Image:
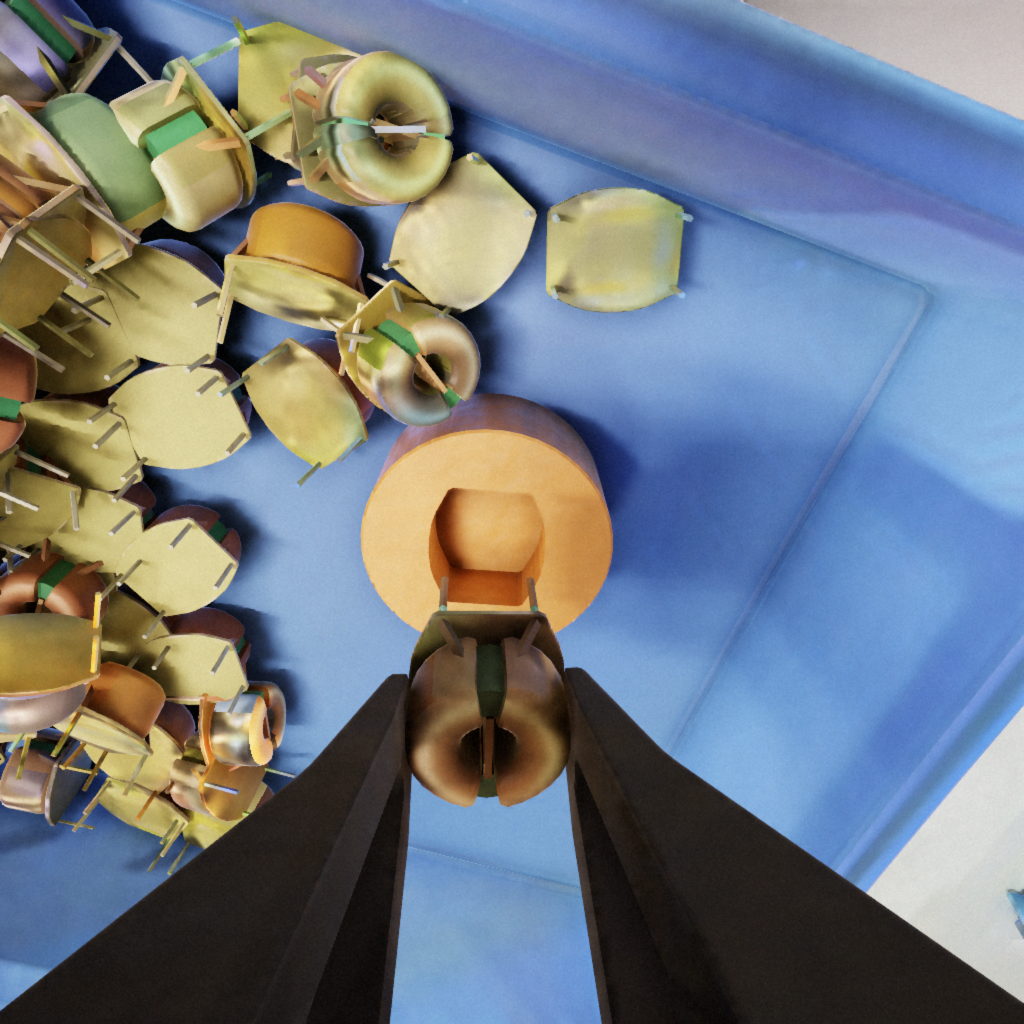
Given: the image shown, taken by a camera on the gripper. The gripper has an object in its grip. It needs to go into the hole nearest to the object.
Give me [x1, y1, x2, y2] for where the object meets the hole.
[180, 260, 700, 780]
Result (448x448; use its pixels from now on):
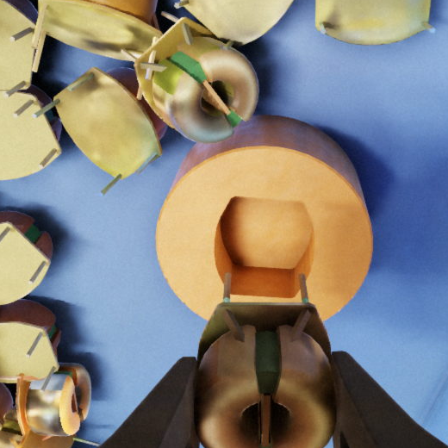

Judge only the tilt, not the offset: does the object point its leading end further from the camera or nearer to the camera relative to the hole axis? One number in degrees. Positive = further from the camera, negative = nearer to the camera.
1

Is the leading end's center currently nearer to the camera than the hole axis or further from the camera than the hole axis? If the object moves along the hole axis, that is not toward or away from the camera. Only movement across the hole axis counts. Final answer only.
nearer

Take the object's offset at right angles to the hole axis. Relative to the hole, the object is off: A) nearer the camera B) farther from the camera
A

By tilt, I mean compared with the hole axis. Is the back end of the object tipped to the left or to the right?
right

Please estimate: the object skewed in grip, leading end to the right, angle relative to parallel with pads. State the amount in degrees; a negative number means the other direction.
0

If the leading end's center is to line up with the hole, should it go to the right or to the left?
left
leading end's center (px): x=263, y=328
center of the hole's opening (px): x=264, y=249
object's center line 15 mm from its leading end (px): x=264, y=374
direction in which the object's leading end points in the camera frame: [-0.05, -0.44, 0.90]
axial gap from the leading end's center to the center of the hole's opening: 49.0 mm
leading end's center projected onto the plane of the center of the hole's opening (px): x=269, y=227
